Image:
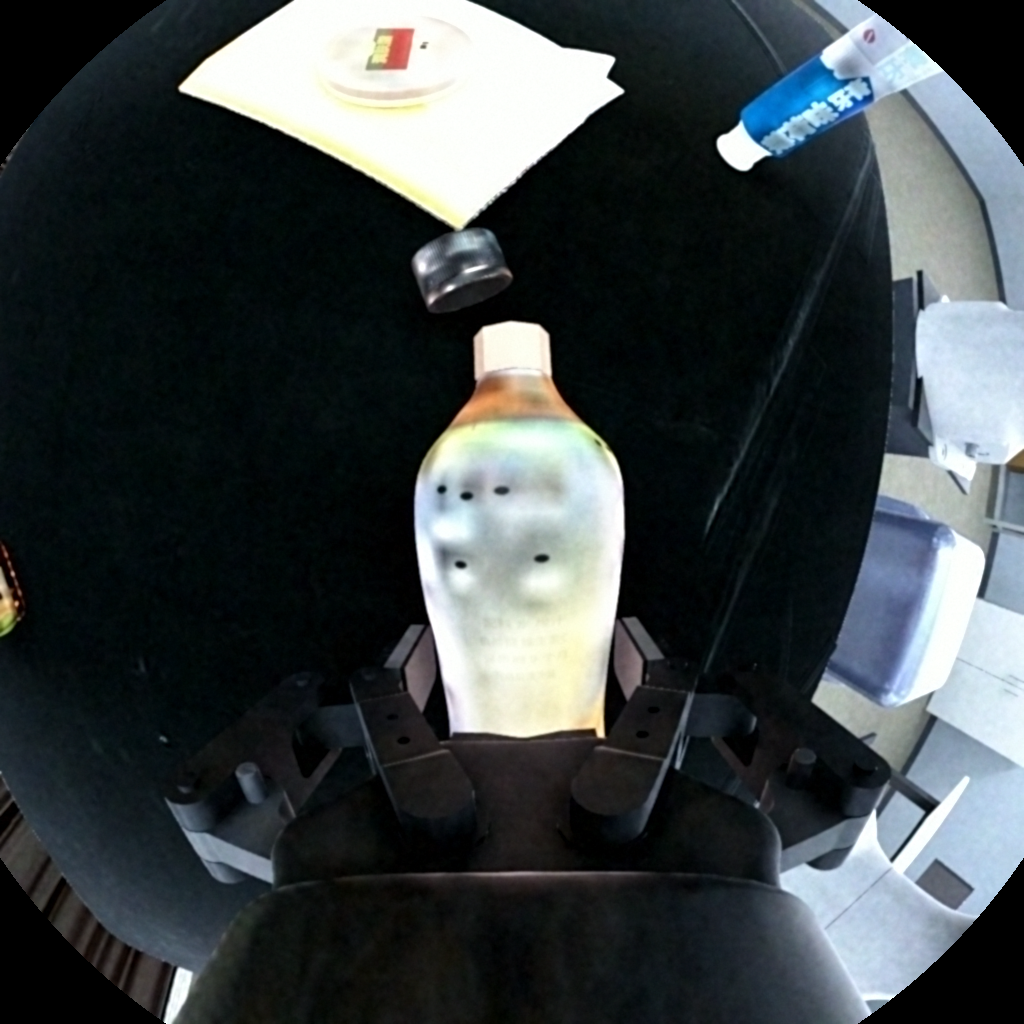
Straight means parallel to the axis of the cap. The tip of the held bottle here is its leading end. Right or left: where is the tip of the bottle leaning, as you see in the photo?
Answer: right
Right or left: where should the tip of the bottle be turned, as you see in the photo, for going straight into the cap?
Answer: left
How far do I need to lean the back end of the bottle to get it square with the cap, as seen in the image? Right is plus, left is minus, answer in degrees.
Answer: 17.4°
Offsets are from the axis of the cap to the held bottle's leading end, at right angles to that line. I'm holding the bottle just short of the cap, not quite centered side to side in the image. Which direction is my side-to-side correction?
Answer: Leftward.
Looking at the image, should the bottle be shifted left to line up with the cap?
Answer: Yes
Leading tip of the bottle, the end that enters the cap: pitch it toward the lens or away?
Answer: Toward the lens
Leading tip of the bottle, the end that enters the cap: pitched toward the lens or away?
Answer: Away
